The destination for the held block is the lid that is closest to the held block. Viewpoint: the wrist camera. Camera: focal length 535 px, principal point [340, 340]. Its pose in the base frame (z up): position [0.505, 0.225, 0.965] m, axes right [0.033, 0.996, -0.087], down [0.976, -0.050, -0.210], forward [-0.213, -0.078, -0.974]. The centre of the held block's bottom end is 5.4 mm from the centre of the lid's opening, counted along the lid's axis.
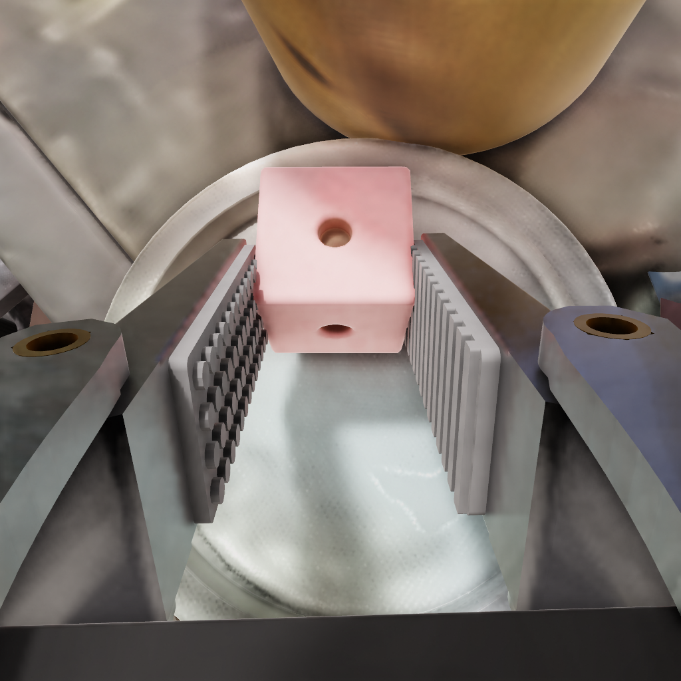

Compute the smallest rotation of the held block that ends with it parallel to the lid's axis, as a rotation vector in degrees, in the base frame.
[5, 7, 0]
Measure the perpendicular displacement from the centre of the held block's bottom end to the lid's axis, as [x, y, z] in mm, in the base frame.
[20.5, 2.2, 0.0]
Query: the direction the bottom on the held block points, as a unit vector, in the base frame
[0.13, -0.08, -0.99]
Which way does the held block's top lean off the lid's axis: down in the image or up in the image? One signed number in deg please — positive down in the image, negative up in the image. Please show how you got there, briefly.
Bottom at [336, 295]
20 mm back along its center line: [335, 254]
If it were straight, that would be at [327, 266]
The difference has a component of 12.4 px up in the image
At about 4.67 px/mm, that's 12.4 / 4.67 = 2.7 mm
Its top leans asin(2.7 / 20) = 8° that way, so its bottom points down in the image
=> -8
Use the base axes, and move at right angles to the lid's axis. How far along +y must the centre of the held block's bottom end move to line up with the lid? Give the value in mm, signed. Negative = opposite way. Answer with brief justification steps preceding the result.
Move right ≈ 2.8 mm, along [0.03, 1.00, 0.00]
Move down in the image ≈ 20.4 mm, along [1.00, -0.03, 0.00]
y: 2.8 × 1.0 + 20.4 × -0.03 = 2.2 mm
=> 2.2
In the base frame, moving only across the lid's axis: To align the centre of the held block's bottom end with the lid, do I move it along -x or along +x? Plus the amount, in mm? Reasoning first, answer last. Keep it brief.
Move right ≈ 2.8 mm, along [0.03, 1.00, 0.00]
Move down in the image ≈ 20.4 mm, along [1.00, -0.03, 0.00]
x: 2.8 × 0.03 + 20.4 × 1.0 = 20.5 mm
=> 20.5 mm +x
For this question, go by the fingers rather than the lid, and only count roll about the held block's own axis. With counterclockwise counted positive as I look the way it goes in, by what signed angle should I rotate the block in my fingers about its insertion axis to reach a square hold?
2°
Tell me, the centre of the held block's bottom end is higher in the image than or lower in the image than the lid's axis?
Higher
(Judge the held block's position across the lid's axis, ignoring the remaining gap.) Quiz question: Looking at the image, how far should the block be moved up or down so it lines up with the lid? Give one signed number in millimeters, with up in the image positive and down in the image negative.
-20.4 mm
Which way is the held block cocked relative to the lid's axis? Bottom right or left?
Left
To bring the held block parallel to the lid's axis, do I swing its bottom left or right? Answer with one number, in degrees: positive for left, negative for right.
-5
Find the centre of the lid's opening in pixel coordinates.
[350, 383]
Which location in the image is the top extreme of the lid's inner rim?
[349, 169]
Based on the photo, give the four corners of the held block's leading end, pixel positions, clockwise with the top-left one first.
[277, 241], [396, 241], [401, 354], [272, 354]
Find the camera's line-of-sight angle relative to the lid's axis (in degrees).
8
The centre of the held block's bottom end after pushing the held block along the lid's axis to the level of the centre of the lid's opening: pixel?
[338, 301]
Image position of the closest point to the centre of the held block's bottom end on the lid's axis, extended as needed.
[349, 380]
